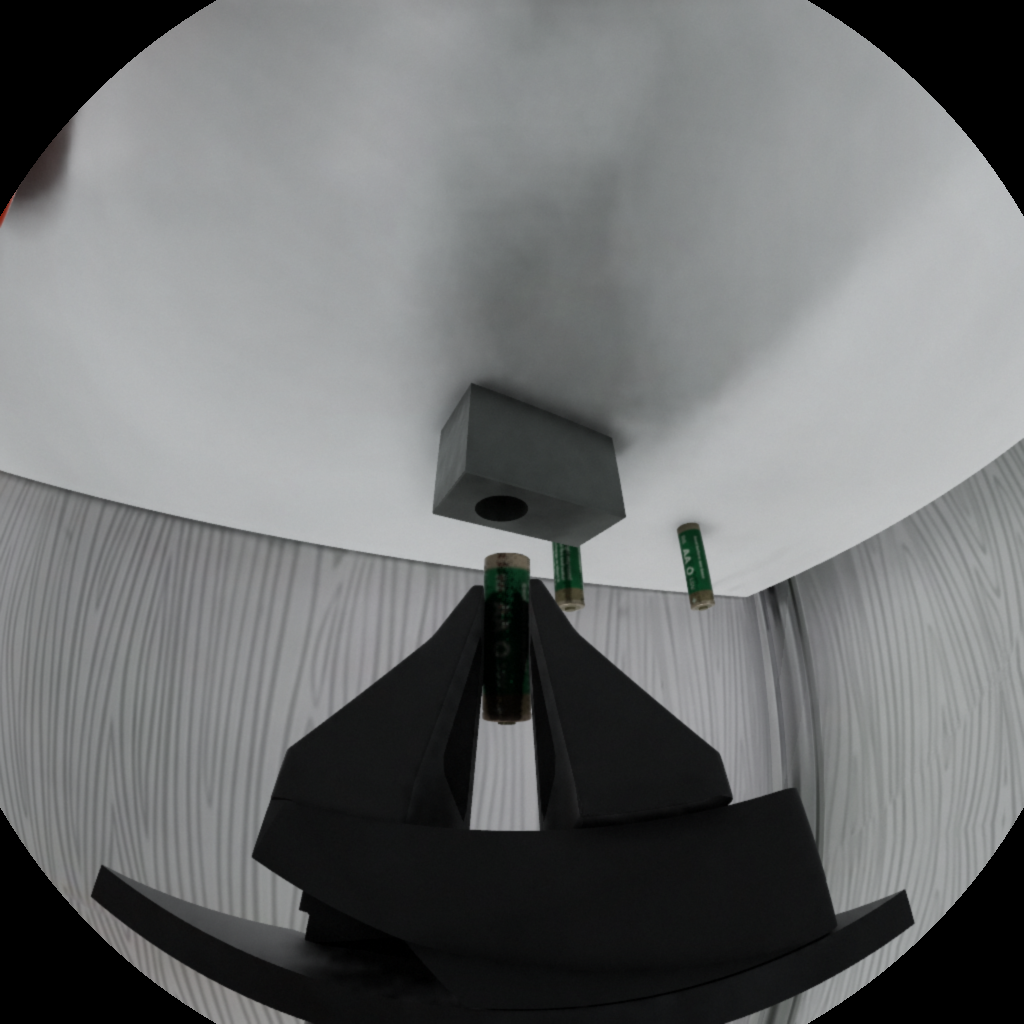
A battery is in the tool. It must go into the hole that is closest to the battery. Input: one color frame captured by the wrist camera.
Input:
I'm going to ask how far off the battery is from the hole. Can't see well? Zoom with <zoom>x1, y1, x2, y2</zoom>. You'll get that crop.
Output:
<zoom>320, 450, 620, 750</zoom>
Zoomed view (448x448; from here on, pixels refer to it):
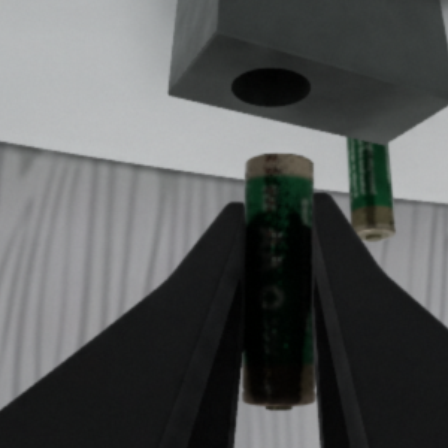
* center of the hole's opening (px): (271, 88)
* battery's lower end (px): (279, 160)
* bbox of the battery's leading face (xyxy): [245, 150, 313, 169]
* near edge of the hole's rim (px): (270, 67)
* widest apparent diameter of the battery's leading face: 68 px
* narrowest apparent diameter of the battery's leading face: 19 px
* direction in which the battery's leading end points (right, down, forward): [0.00, -0.92, 0.39]
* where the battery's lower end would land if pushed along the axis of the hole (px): (278, 93)

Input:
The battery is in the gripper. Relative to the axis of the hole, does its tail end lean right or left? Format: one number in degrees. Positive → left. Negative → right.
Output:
1

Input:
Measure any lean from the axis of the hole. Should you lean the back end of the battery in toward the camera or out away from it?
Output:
toward

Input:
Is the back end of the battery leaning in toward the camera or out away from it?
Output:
away

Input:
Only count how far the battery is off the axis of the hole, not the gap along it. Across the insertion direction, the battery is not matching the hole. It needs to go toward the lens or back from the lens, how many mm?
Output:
Toward the lens, 2 mm.

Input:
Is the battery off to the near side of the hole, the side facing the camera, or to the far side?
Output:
far
